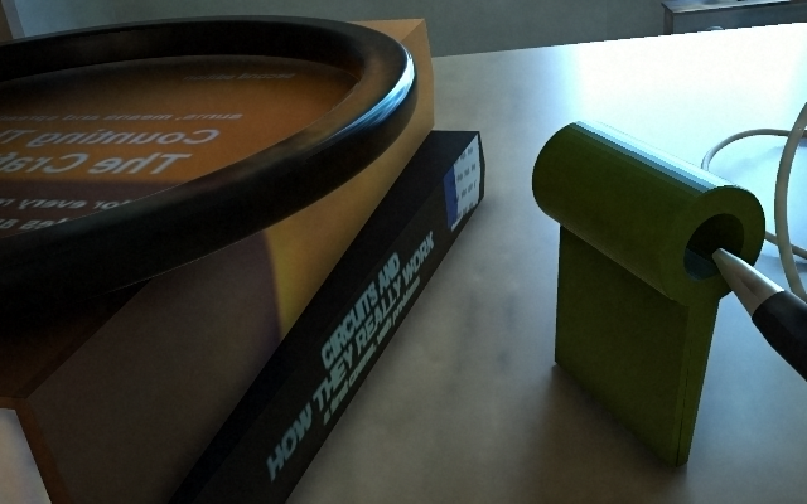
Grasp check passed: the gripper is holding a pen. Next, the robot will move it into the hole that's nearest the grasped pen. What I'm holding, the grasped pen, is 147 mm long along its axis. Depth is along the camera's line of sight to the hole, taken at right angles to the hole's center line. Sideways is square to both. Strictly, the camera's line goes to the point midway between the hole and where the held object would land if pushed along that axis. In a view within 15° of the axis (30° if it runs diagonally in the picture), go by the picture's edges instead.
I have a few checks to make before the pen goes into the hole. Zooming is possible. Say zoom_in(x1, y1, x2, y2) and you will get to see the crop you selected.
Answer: zoom_in(577, 150, 807, 380)
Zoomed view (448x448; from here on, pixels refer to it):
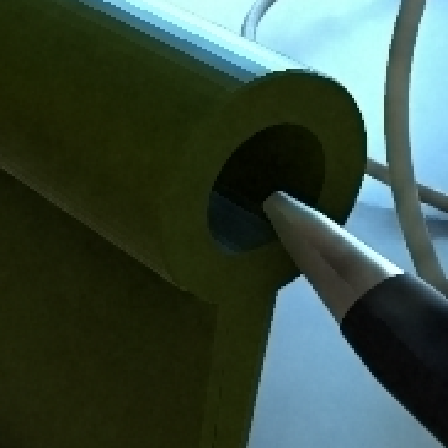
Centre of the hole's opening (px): (267, 191)
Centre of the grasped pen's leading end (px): (273, 200)
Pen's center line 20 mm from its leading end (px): (404, 333)
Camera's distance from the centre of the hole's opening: 19.1 cm
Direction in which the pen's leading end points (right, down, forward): [-0.42, -0.66, 0.62]
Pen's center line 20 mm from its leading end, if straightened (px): (416, 281)
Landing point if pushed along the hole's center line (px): (262, 193)

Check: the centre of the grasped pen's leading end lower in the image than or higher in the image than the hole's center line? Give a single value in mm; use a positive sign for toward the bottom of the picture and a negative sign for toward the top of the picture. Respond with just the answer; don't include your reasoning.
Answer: 0.5

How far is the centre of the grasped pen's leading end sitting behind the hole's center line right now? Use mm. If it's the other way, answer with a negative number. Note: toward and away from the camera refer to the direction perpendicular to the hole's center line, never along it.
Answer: -0.5

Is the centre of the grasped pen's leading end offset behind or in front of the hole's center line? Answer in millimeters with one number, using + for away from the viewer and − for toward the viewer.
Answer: -0.5

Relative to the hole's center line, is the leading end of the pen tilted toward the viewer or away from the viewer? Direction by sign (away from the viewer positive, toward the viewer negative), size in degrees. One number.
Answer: -14.2

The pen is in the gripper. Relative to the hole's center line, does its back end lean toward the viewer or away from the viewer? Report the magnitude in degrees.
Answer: Away, 14.2°

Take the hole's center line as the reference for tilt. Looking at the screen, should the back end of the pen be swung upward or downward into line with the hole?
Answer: upward
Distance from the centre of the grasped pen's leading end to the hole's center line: 0.7 mm
